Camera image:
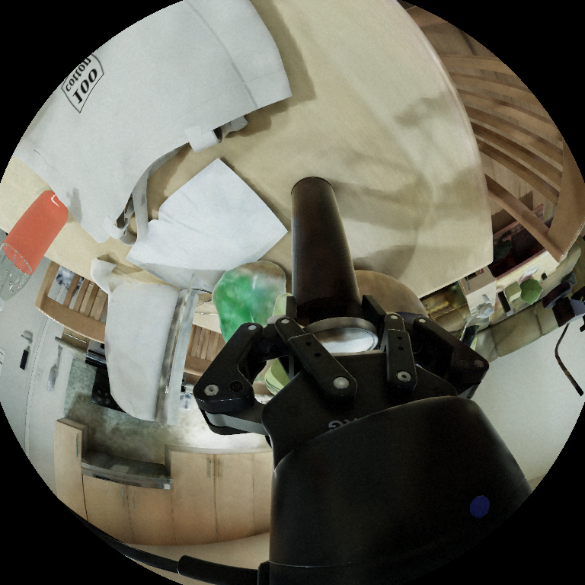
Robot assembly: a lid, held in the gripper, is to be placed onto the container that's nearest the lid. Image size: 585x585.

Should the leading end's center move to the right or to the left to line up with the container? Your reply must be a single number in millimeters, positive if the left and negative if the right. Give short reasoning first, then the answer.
Leading end at (335, 339), container at (327, 315)
Gap along the axis ≈ 23.4 mm
Pushed straight on, it lands at (332, 309)
Its miss has a component of 5.7 px to the right
Scale that way ≈ 1.33 px/mm
Offset = 5.7 / 1.33 = 4.3 mm
Answer: 4.3

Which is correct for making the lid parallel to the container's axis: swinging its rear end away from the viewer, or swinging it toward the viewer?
away

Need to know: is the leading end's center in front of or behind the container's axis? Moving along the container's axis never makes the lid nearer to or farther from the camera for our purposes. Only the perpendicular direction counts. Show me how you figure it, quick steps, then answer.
Leading end at (335, 339), container at (327, 315)
Gap along the axis ≈ 23.4 mm
Pushed straight on, it lands at (332, 309)
Its miss has a component of 5.6 px toward the viewer
Scale that way ≈ 0.6 px/mm
Offset = 5.6 / 0.6 = 9.3 mm
Answer: in front
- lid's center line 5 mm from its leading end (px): (336, 345)
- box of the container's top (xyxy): [291, 296, 362, 329]
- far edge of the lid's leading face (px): (336, 354)
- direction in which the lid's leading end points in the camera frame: [0.00, -0.77, 0.64]
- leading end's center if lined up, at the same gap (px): (330, 344)
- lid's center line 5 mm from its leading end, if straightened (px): (336, 346)
